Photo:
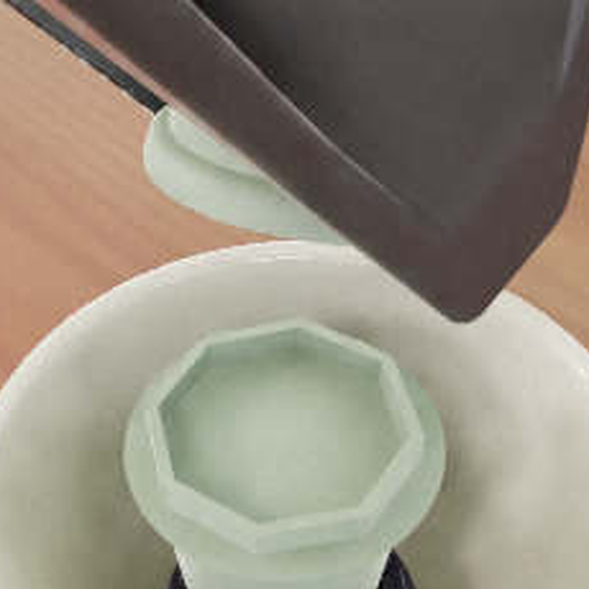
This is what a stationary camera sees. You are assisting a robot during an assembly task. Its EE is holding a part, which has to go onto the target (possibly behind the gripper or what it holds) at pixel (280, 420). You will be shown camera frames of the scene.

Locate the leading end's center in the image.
[340, 165]
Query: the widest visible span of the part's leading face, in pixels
405 px
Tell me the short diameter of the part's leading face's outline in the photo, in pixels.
141 px
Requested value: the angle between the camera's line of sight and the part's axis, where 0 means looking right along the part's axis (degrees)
70 deg
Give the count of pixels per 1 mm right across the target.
9.3
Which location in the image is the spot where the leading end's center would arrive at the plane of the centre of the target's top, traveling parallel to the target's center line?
[329, 370]
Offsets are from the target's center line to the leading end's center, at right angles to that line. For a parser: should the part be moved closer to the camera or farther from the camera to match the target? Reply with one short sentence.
It should be moved closer to the camera.
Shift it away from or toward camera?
Toward
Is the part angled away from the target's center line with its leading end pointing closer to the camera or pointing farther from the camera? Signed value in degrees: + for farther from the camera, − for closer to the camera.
-21
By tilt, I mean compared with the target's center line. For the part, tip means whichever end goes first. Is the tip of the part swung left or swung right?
It's swung left.
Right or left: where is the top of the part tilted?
right
